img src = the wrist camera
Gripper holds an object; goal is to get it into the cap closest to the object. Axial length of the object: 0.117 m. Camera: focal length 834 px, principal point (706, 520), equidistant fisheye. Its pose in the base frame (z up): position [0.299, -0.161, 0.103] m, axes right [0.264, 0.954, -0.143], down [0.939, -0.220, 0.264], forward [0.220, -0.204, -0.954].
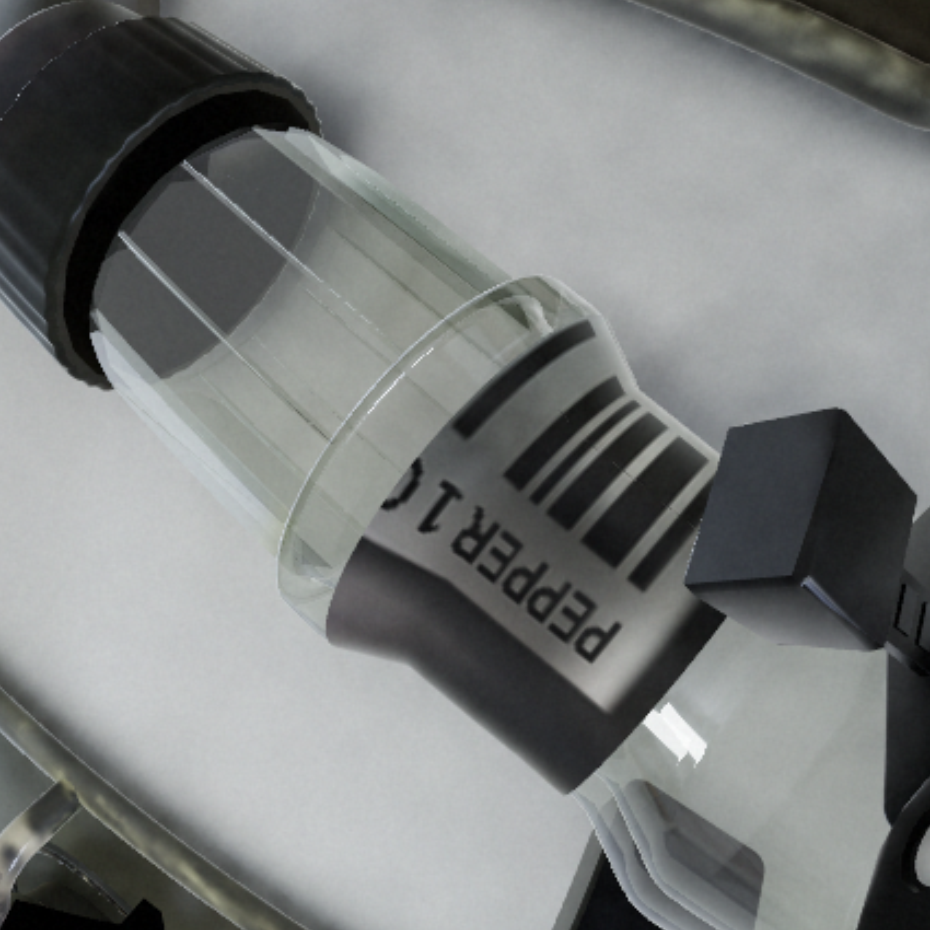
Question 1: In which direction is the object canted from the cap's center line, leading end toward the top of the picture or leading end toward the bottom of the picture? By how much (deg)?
up, 3°
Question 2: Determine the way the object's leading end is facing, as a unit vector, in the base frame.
[-0.80, -0.60, -0.04]
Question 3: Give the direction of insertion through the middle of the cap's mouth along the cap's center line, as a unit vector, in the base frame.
[-0.77, -0.63, -0.01]
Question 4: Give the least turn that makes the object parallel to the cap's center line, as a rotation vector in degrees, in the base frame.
[-1, 1, 3]
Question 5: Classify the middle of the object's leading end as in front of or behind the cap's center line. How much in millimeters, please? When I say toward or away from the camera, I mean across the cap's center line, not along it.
in front, 0.3 mm
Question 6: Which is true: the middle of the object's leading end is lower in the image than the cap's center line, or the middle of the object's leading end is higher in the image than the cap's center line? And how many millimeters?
lower, 0.2 mm
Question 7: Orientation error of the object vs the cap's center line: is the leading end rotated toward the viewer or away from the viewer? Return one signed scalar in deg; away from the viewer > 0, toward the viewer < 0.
+1
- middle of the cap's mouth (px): (197, 241)
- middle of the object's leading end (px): (218, 261)
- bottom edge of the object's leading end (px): (123, 385)
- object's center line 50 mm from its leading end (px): (532, 537)
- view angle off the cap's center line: 52°
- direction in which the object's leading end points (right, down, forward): [-0.78, -0.63, -0.02]
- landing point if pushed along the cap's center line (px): (195, 242)
